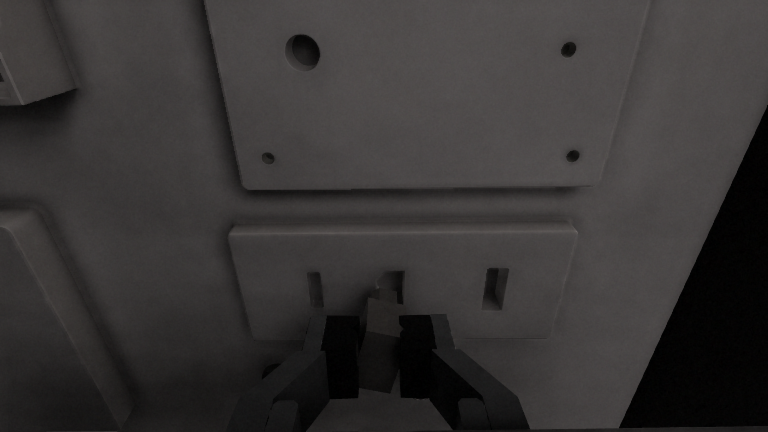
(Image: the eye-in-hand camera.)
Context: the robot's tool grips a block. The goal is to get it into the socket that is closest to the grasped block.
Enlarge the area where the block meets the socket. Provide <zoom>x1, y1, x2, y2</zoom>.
<zoom>310, 220, 490, 400</zoom>
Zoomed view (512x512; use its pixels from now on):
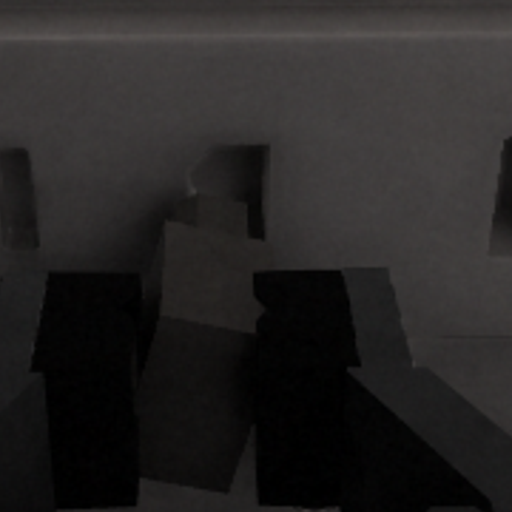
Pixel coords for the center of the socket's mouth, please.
[228, 204]
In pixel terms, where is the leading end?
[196, 251]
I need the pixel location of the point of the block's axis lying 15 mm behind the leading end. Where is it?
[195, 335]
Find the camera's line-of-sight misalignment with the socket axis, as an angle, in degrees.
40
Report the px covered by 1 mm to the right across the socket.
7.9
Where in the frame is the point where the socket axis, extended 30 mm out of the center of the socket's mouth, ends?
[232, 395]
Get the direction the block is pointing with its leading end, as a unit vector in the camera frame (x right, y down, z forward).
[-0.01, -0.40, 0.92]
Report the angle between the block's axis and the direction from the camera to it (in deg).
36
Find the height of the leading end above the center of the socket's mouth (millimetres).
7
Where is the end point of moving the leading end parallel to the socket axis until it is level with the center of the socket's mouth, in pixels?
[197, 213]
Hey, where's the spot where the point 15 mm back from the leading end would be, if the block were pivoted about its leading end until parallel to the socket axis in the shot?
[194, 346]
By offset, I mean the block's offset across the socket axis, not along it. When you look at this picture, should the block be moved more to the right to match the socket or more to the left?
right
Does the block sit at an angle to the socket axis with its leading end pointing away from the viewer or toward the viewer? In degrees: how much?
6° away
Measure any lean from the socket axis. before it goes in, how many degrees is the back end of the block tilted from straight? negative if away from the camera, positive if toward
+6°
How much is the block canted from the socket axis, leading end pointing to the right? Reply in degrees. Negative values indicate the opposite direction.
0
